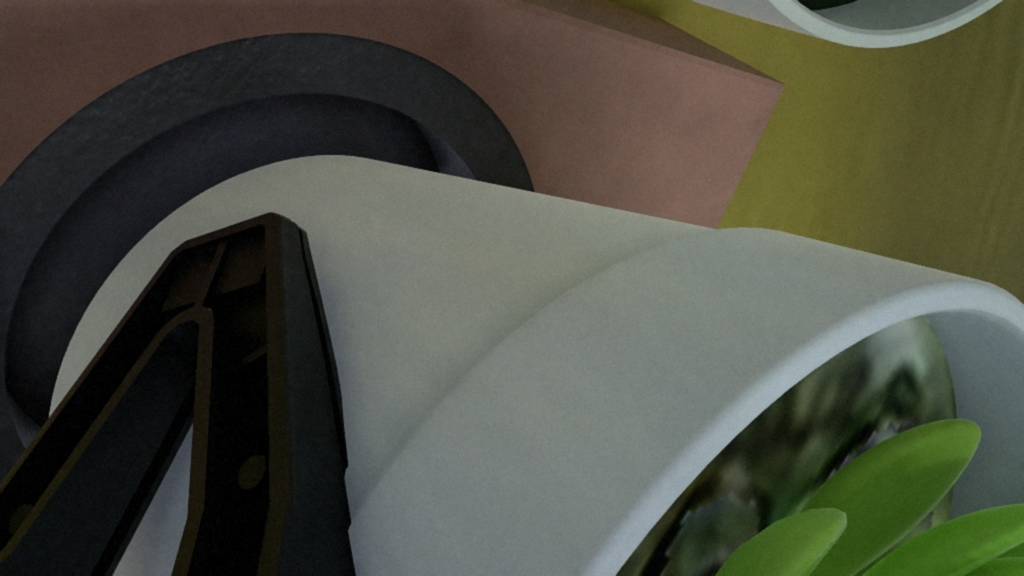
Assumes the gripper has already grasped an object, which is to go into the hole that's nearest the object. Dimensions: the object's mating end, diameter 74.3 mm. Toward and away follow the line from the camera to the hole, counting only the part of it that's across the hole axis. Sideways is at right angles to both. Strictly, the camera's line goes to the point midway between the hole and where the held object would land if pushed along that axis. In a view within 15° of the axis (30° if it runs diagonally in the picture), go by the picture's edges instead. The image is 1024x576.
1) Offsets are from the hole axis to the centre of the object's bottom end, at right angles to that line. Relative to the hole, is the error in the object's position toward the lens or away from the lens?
Away from the lens
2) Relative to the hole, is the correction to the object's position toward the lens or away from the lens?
Toward the lens
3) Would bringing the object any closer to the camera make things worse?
No
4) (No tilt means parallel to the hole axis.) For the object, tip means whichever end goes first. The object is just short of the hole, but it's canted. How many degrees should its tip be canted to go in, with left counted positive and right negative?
-11.9°
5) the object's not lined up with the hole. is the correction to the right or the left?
to the right
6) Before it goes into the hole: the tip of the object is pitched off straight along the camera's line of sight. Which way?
Away from the lens
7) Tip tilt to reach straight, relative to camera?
3.2° toward the camera.
